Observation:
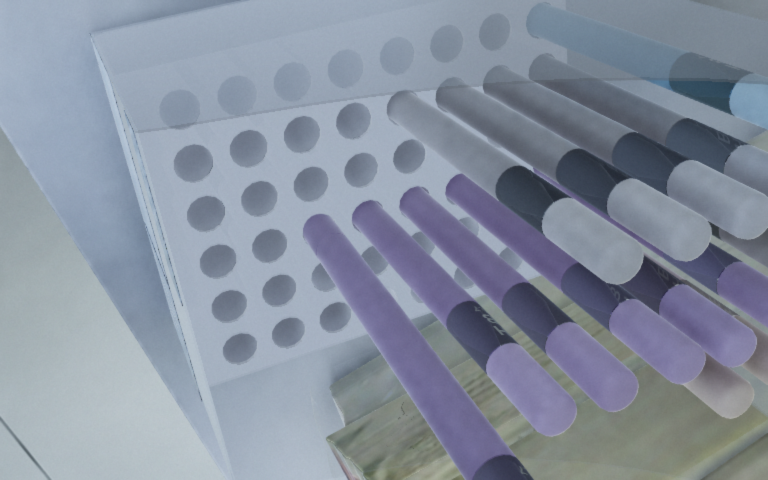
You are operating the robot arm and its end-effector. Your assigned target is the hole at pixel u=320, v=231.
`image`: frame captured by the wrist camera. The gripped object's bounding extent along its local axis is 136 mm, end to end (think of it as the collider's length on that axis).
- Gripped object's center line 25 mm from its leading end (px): (349,271)
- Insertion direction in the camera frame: [-0.37, -0.40, 0.84]
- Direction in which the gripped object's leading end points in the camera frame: [-0.35, -0.41, 0.84]
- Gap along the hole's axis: 8.7 mm
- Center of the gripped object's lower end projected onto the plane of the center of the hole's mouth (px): (307,214)
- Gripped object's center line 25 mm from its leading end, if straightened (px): (352,270)
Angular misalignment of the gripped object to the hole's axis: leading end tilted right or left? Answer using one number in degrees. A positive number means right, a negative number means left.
1.5
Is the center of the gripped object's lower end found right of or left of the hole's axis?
Left
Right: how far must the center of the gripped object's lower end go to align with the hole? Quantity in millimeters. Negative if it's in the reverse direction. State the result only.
3.3
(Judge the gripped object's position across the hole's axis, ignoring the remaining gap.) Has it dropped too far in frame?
No
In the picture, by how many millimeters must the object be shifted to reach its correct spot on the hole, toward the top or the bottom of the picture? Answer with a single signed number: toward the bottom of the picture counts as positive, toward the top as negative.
+5.5 mm
